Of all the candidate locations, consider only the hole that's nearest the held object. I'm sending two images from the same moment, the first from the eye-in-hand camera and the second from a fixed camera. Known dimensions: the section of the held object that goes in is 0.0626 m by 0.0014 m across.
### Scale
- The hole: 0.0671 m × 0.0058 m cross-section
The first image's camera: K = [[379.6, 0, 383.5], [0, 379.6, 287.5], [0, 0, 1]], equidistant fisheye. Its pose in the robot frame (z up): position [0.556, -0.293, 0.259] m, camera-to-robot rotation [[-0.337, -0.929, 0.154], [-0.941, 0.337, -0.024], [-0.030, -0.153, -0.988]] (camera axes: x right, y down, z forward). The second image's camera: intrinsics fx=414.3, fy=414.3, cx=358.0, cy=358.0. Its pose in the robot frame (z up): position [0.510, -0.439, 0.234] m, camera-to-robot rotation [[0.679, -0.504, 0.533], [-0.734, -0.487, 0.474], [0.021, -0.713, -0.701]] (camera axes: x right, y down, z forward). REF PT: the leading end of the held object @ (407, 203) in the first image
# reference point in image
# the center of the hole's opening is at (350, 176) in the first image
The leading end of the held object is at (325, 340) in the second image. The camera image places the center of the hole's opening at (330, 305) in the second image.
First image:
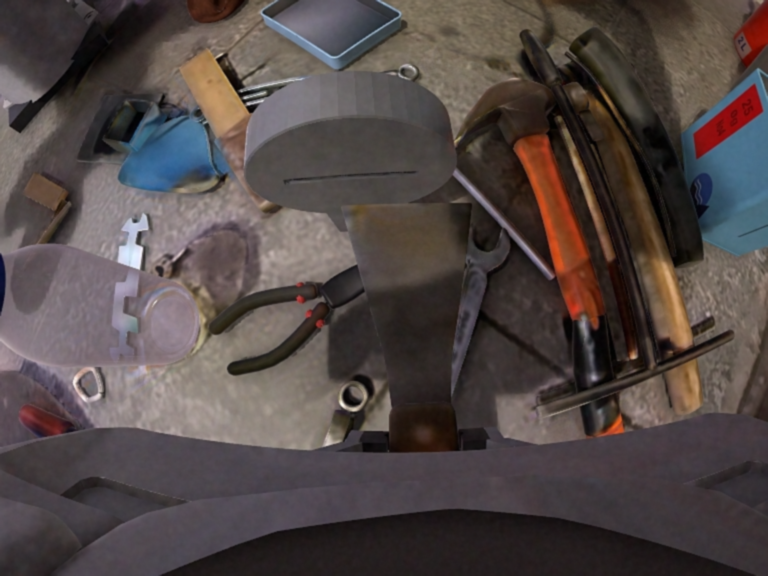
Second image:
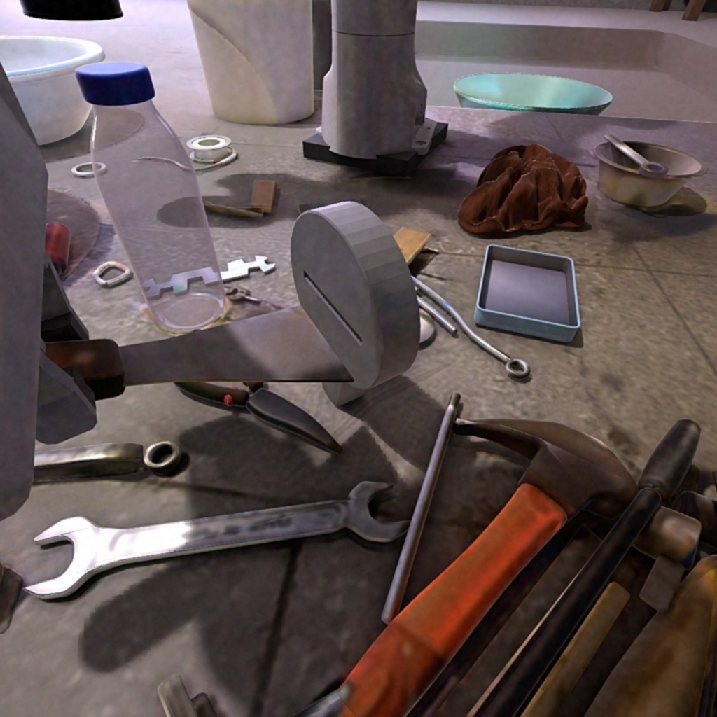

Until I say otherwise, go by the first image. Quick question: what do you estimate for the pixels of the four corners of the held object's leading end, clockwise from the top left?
(341, 205), (471, 202), (470, 203), (342, 206)

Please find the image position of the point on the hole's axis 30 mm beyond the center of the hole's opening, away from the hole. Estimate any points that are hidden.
(354, 234)

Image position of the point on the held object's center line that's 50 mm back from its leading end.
(415, 301)

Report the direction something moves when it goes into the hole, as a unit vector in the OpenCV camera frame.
[-0.08, -0.98, 0.16]

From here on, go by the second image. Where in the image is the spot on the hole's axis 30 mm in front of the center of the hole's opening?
(282, 322)

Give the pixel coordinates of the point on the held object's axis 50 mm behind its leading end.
(229, 352)

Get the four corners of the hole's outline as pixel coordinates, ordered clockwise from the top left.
(303, 269), (362, 339), (361, 346), (303, 277)

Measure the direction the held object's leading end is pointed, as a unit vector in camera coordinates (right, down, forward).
[0.83, -0.13, 0.55]

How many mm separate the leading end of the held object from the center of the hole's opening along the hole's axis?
18 mm

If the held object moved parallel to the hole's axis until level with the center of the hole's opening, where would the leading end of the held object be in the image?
(354, 329)

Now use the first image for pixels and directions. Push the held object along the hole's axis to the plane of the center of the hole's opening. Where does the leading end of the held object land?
(403, 170)

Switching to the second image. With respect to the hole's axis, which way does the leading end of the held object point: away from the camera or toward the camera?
away

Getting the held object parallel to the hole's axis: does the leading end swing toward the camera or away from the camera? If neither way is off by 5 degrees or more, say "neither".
toward

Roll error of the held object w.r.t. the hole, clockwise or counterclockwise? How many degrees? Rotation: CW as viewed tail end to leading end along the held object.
counterclockwise, 3 degrees

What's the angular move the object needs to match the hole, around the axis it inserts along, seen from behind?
3 degrees clockwise

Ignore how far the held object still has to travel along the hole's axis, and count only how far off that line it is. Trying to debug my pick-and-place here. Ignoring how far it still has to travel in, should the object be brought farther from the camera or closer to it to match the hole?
Farther

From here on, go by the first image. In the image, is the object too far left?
No

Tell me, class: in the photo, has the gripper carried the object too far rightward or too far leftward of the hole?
It has carried it too far rightward.
